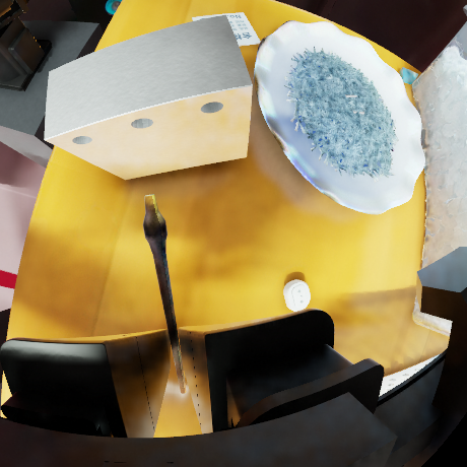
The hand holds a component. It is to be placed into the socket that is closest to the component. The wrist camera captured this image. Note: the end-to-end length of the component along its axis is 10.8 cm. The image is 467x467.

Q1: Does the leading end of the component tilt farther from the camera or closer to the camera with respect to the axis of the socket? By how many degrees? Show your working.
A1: If it were straight, the component would be seen about 79° from end-on
It's seen about 96° from end-on
Its back end leans 96 - 79 = 17° farther from the camera, so its leading end points closer to the camera
Answer: 17° closer
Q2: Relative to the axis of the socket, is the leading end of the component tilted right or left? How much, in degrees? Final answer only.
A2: 3° left
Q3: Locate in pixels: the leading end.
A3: x=149, y=195
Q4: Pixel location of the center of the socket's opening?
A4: x=142, y=123
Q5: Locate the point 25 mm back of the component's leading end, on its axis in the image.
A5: x=159, y=256
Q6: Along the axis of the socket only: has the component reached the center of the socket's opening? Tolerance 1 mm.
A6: No
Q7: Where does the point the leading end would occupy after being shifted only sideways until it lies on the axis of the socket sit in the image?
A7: x=150, y=196
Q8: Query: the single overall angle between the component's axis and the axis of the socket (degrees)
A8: 18
